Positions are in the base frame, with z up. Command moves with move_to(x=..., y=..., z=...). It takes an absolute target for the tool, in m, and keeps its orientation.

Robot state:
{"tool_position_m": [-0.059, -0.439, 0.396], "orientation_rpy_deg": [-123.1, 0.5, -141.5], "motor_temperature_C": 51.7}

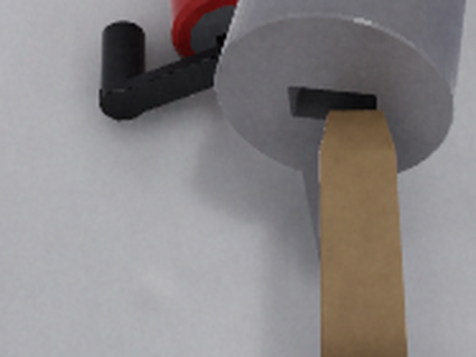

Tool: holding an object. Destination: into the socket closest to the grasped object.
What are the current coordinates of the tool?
[-0.059, -0.439, 0.396]
